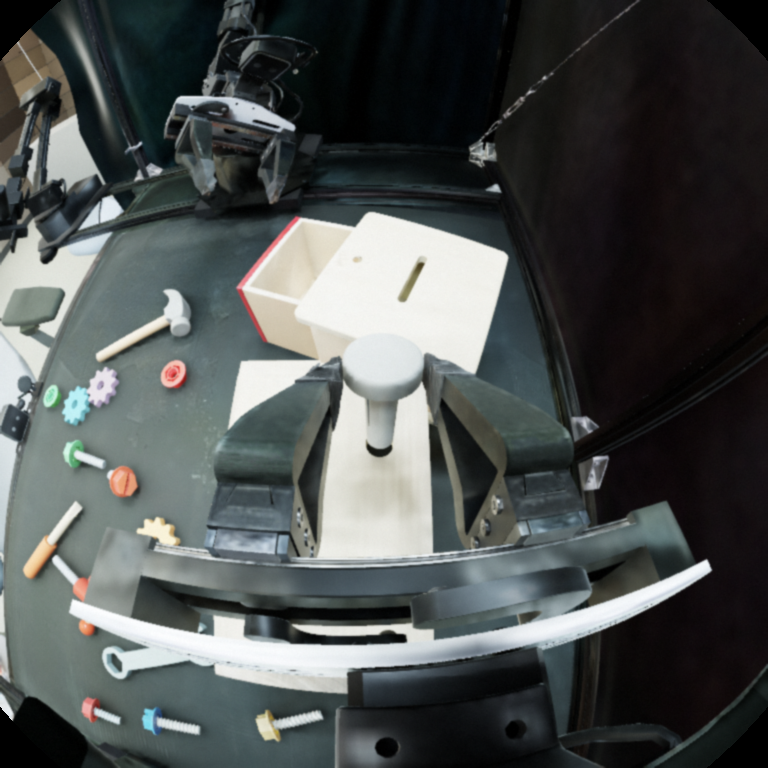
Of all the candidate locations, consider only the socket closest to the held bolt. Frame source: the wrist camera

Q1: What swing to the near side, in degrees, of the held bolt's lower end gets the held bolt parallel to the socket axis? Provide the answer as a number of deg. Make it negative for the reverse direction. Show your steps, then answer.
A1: If it were straight, the held bolt would be seen about 17° from end-on
It's seen about 37° from end-on
Its upper end leans 37 - 17 = 20° to the far side, so its lower end points to the near side
=> -20
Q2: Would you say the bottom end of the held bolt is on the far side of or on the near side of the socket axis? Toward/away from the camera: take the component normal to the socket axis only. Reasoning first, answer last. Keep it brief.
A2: Lower end at (379, 438), socket at (379, 443)
Gap along the axis ≈ 23.5 mm
Pushed straight in, it lands at (379, 450)
Its miss has a component of 6.5 px to the near side
Scale that way ≈ 1.63 px/mm
Offset = 6.5 / 1.63 = 4.0 mm
=> Near side
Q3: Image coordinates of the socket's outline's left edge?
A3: (365, 443)
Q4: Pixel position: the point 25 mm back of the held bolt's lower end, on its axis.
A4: (381, 406)
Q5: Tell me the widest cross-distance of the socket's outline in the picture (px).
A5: 28
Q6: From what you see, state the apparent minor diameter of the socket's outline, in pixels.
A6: 26
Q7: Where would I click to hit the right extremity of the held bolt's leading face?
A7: (393, 439)
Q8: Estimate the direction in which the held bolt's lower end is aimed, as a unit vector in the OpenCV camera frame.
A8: [-0.04, 0.72, 0.69]
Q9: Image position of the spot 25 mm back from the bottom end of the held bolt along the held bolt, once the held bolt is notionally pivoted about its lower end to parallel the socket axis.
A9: (380, 422)
